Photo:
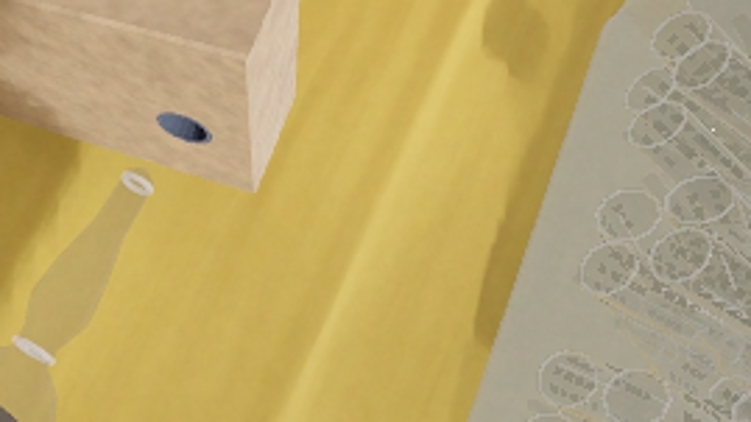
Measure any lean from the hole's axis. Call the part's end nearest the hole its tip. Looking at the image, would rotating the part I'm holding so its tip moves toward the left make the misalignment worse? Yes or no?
No
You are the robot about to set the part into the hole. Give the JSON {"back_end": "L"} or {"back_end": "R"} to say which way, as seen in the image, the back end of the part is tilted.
{"back_end": "L"}
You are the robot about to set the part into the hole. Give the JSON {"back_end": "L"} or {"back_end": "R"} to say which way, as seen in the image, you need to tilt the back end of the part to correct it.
{"back_end": "R"}
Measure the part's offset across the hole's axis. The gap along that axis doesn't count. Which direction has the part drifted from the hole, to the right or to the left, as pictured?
It has drifted to the left.
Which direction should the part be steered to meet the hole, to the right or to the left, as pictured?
It should be steered to the right.
